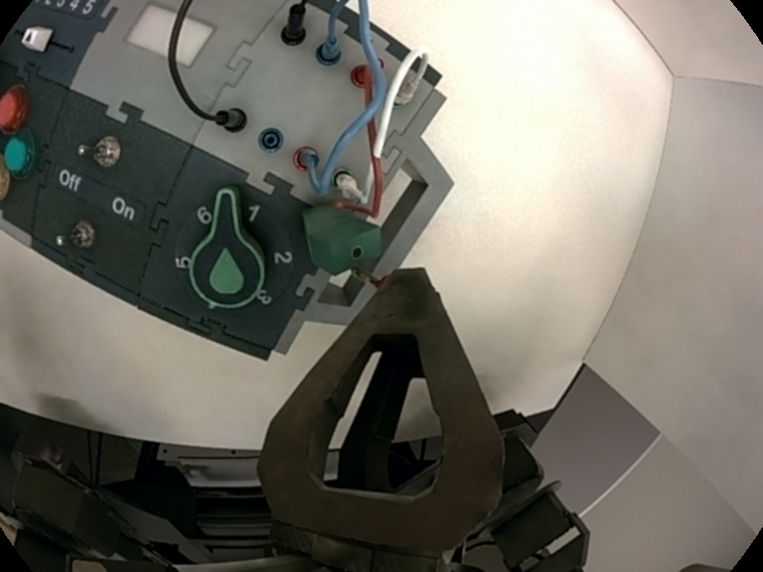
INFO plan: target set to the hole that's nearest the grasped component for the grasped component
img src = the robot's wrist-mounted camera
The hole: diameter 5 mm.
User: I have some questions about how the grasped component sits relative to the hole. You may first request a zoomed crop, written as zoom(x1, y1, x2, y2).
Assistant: zoom(310, 220, 410, 320)
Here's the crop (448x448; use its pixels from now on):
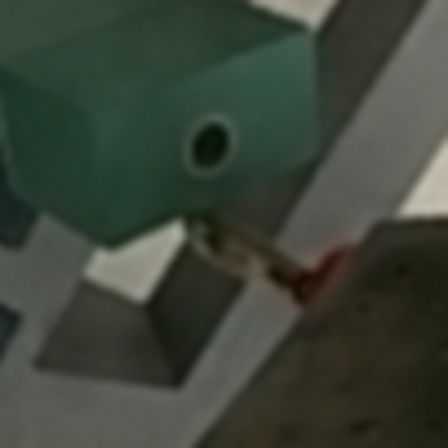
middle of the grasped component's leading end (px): (190, 222)
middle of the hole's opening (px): (210, 146)
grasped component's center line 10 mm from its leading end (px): (265, 266)
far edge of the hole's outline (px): (227, 156)
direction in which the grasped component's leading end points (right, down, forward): [-0.70, -0.41, 0.58]
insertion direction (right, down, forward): [-0.68, -0.38, 0.63]
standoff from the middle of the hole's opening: 2.2 mm
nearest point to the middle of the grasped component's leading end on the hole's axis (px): (225, 154)
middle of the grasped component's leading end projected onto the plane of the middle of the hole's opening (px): (175, 214)
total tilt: 4 degrees
